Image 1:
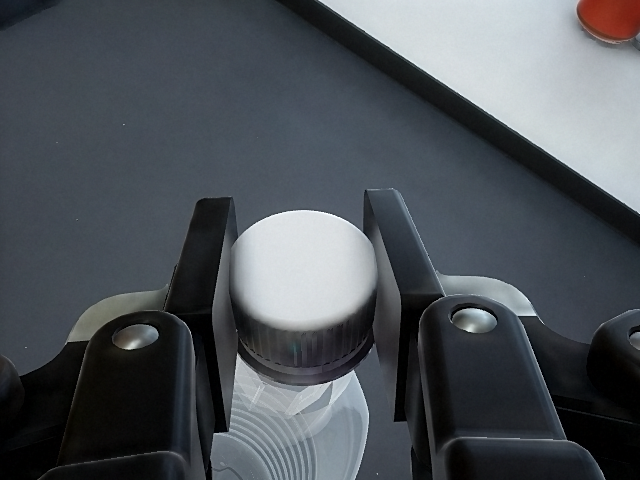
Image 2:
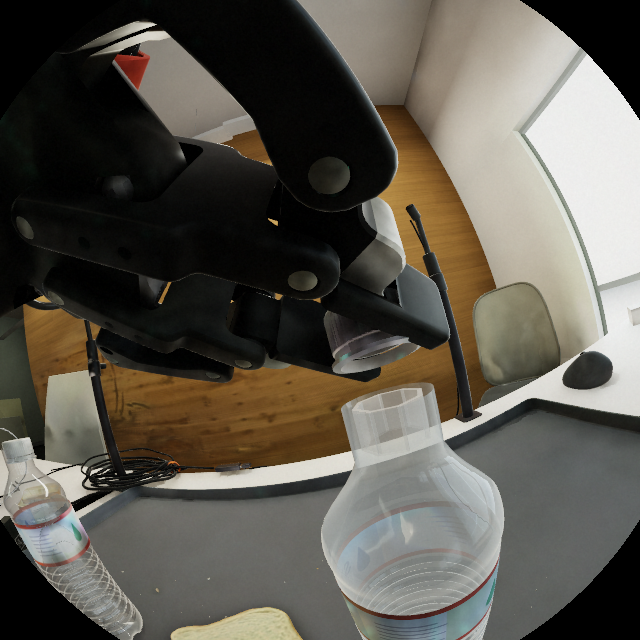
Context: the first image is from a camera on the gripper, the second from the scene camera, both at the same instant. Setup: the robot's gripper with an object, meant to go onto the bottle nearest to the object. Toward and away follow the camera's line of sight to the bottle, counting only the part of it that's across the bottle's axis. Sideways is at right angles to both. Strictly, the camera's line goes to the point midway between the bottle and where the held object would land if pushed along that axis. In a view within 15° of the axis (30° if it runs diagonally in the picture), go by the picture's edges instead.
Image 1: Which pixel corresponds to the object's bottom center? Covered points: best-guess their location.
[304, 319]

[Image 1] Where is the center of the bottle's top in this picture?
[289, 346]

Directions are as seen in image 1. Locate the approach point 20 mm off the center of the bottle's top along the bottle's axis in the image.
[312, 301]

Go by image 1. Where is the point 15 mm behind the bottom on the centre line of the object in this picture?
[302, 267]

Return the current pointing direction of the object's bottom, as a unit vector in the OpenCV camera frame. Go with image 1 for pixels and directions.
[0.00, 0.67, 0.74]

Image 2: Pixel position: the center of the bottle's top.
[387, 399]

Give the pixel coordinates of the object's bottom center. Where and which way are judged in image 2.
[380, 359]

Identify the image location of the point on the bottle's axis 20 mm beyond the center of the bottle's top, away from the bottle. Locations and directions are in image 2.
[371, 332]

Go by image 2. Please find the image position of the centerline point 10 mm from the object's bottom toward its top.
[369, 327]

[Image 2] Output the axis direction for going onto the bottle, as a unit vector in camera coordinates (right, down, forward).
[0.24, 0.96, -0.13]

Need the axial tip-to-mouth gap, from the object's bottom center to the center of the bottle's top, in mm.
11.8 mm

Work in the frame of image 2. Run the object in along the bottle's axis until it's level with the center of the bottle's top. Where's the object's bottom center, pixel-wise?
[389, 398]

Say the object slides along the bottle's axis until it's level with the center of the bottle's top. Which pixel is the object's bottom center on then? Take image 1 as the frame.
[290, 345]

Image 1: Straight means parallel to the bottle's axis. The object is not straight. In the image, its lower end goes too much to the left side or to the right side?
right

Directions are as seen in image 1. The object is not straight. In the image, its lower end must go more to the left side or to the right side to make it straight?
left

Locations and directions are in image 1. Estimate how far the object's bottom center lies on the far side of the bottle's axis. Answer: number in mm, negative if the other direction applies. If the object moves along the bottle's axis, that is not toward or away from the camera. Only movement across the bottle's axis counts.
0.5

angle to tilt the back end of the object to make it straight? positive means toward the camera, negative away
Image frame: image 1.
+2.7°

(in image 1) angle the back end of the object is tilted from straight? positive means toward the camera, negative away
-2.7°

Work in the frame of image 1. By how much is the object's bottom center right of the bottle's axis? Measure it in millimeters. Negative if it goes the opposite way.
0.1
